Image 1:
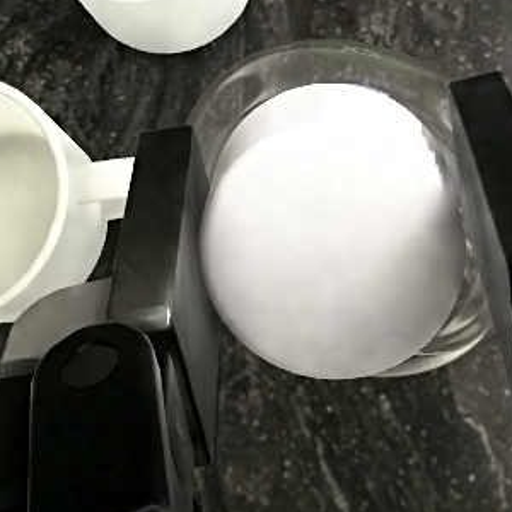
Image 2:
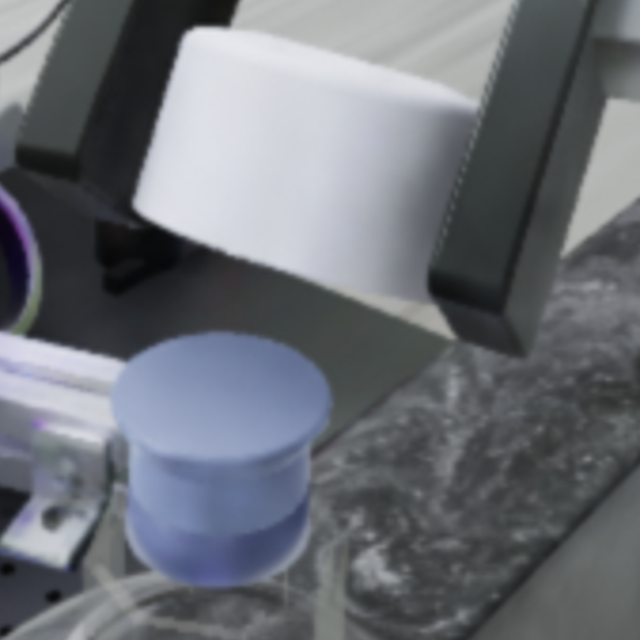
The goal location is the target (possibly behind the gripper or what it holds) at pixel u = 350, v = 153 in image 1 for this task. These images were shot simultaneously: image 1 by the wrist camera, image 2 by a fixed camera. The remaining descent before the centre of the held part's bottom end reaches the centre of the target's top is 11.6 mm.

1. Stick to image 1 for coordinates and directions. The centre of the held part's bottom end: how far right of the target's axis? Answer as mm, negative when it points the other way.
-3
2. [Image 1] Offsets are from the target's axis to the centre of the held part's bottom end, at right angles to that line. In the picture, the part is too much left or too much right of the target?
Too much left
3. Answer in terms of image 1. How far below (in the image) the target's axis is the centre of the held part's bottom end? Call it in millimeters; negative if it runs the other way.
8
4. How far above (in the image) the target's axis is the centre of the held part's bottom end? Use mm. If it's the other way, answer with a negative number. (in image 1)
-8
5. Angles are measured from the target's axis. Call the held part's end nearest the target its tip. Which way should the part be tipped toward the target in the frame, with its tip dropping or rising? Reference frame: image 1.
dropping
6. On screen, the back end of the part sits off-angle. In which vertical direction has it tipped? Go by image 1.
Down
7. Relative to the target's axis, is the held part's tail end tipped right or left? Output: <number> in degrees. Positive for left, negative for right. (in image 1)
1
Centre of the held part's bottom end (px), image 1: (331, 201)
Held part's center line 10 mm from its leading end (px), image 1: (331, 230)
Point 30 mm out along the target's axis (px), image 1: (356, 114)
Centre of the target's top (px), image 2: (221, 390)
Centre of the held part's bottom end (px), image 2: (295, 252)
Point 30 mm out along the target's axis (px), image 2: (224, 96)
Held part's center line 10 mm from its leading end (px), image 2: (324, 149)
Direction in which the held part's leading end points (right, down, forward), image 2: [-0.27, 0.96, -0.06]
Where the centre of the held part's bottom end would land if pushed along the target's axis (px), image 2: (293, 360)
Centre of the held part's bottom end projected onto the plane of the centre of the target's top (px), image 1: (331, 210)
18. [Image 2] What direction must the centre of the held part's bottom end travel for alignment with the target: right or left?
Left
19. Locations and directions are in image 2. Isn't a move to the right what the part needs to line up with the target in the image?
No
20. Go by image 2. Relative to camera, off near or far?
Far
